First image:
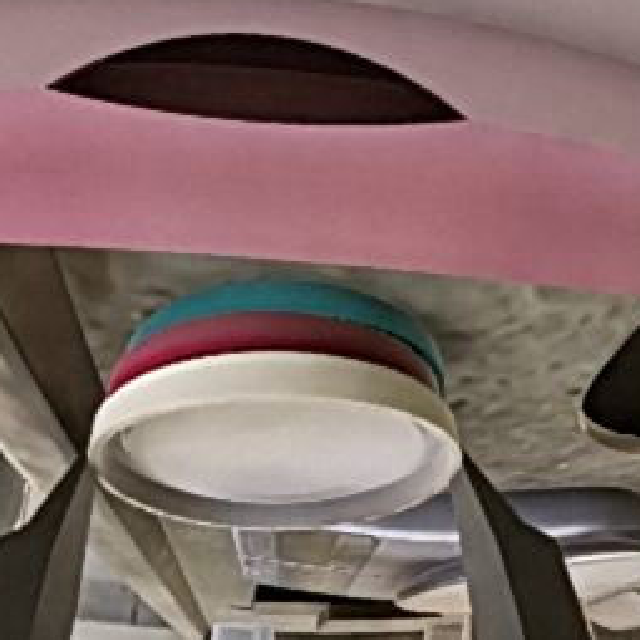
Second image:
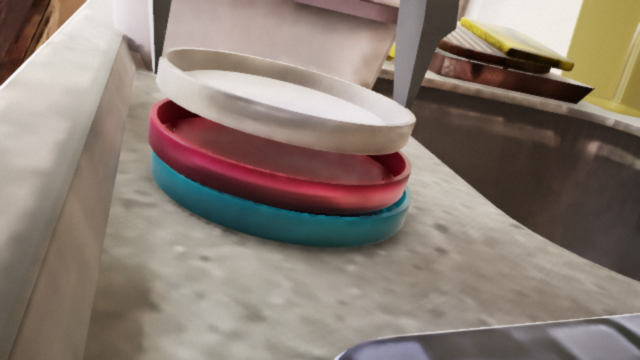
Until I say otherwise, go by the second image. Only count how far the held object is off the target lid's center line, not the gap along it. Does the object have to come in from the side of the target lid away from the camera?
Yes

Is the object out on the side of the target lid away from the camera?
Yes

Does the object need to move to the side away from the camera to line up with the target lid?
No

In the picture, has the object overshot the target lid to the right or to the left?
It has overshot to the left.

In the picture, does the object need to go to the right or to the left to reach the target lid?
It needs to go to the right.
